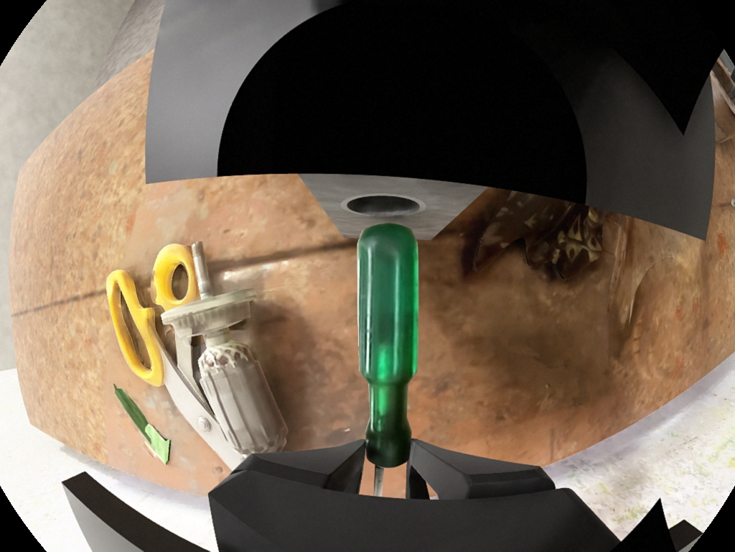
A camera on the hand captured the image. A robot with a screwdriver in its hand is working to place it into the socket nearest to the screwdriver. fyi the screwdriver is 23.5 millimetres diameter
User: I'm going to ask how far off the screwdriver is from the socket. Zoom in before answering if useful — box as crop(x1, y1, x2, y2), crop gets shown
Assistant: crop(200, 110, 510, 420)
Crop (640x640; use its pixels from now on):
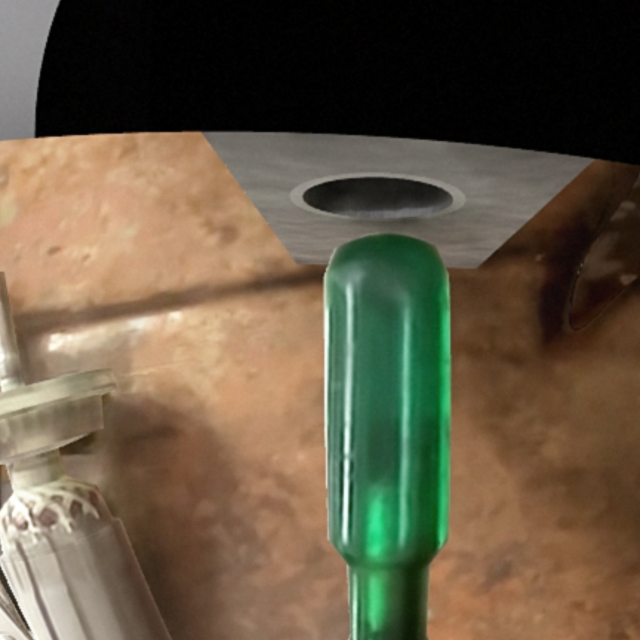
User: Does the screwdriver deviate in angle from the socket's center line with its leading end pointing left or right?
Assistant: Left
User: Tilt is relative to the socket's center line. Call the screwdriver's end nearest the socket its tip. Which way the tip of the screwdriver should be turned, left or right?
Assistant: It should be turned to the right.
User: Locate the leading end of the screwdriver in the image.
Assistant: [385, 236]
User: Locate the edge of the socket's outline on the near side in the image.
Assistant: [377, 177]
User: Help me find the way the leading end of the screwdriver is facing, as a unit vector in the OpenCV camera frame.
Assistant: [0.00, -1.00, 0.06]
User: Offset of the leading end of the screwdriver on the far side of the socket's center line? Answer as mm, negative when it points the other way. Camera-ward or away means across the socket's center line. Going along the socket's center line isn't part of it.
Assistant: 11.2
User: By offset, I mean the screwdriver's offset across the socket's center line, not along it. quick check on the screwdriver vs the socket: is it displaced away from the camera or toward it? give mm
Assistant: away from the camera, 11.2 mm
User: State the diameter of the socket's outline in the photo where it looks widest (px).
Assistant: 151
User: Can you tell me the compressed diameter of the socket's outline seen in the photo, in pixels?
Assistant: 41
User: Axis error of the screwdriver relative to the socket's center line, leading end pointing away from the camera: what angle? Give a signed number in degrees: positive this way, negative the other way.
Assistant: 1.5
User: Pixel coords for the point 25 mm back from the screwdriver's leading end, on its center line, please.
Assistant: [387, 367]
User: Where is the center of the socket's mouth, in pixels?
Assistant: [377, 200]
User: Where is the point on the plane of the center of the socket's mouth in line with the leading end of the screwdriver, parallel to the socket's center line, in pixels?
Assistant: [386, 215]
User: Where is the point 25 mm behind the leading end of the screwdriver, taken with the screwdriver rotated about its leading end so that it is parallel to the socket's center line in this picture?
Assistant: [383, 367]
